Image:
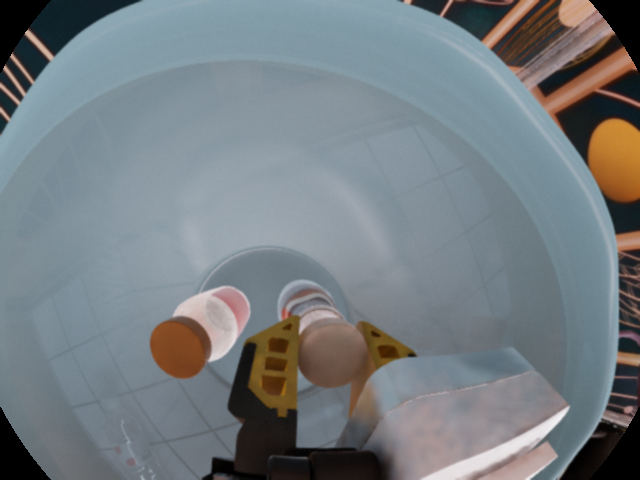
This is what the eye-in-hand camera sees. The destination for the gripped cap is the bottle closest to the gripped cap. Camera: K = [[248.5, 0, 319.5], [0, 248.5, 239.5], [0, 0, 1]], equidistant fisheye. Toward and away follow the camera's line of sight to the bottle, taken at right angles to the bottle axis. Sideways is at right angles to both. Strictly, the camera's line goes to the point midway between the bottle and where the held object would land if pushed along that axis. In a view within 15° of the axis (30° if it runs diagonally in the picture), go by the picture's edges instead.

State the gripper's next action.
It's lined up and straight, so slide it straight on.
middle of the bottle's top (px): [323, 340]
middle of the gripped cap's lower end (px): [329, 349]
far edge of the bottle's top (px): [336, 361]
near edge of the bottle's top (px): [310, 317]
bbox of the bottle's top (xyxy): [296, 313, 350, 365]
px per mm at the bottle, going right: 1.6
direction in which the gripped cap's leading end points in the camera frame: [-0.13, 0.09, 0.99]
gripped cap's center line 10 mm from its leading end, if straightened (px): [333, 355]
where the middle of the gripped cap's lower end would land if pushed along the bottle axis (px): [323, 340]
